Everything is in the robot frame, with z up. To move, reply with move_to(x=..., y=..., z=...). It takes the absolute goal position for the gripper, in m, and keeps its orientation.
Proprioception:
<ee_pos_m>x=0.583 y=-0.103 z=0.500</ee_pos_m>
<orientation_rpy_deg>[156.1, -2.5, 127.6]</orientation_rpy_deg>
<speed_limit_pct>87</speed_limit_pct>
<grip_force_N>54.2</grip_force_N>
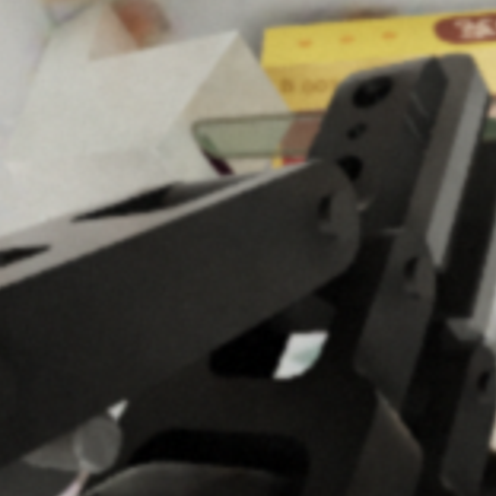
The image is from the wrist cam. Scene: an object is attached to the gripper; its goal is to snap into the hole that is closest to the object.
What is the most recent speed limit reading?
87%
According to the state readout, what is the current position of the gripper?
x=0.583 y=-0.103 z=0.500
